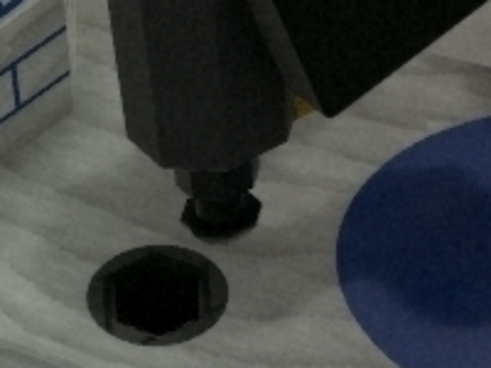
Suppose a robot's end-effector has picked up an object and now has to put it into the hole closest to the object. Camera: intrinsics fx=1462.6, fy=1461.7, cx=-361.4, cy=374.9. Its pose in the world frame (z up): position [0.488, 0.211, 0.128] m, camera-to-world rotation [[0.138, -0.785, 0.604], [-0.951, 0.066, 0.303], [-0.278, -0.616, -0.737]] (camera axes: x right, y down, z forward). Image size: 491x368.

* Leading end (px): [222, 229]
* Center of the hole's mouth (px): [156, 294]
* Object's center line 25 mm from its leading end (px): [202, 19]
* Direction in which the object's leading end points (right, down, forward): [0.33, 0.67, 0.67]
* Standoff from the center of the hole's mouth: 8.9 mm
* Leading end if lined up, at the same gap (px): [154, 236]
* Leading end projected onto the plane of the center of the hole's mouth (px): [221, 288]
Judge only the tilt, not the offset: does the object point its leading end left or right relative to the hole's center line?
Right
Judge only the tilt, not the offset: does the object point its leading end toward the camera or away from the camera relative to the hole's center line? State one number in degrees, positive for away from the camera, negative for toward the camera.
-4
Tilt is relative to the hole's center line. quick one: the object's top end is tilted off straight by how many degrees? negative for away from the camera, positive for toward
-4°
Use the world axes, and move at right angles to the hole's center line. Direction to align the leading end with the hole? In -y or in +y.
+y
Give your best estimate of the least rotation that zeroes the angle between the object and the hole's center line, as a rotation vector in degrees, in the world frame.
[4, -4, 0]
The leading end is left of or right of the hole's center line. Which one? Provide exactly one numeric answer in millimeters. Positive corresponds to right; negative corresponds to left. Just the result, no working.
6.3
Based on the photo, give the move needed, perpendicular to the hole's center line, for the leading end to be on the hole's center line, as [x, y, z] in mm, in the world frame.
[-0.1, 6.3, 0.0]
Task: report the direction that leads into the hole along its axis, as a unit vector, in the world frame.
[0.00, 0.00, -1.00]
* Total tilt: 6 degrees
